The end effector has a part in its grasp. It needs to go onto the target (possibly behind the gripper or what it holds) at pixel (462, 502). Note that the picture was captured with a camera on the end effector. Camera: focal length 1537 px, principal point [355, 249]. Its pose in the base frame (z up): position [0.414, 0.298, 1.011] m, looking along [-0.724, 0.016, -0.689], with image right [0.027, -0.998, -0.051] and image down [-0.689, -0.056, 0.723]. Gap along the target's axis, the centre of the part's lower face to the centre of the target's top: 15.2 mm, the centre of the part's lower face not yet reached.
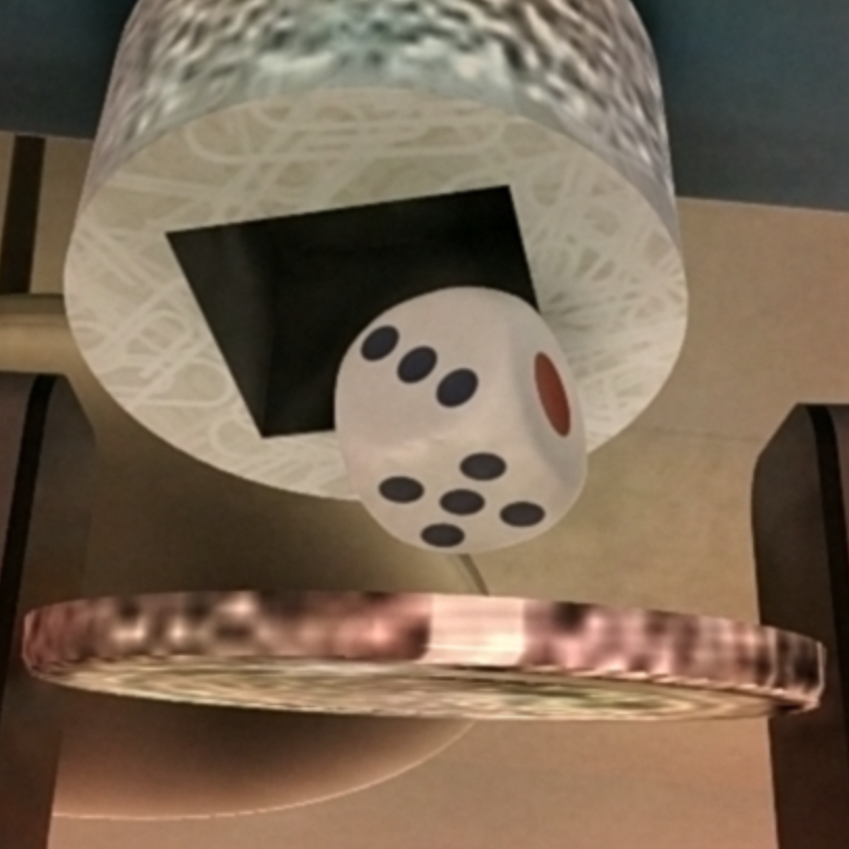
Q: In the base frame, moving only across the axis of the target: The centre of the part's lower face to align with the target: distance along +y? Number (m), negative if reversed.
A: -0.0034
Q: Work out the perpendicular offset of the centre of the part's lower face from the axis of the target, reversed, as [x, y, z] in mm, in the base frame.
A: [-3.0, -3.4, 0.0]
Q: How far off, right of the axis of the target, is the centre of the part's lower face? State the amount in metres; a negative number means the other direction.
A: -0.0033
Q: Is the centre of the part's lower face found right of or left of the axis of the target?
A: left
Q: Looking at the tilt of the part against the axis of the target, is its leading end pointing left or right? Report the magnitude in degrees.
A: right, 1°
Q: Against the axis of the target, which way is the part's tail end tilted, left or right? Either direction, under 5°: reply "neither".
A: neither
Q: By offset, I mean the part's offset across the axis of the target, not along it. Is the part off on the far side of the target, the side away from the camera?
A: No
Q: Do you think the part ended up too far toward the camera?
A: Yes
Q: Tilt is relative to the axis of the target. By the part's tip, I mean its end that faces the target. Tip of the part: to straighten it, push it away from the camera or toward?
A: Away
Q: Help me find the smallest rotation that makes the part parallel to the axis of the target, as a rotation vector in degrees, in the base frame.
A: [-1, 24, 0]
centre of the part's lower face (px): [420, 643]
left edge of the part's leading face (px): [38, 628]
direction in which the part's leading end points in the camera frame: [0.04, -0.94, 0.34]
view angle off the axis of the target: 56°
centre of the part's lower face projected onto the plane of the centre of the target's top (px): [424, 479]
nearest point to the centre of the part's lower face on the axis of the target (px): [461, 665]
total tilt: 24°
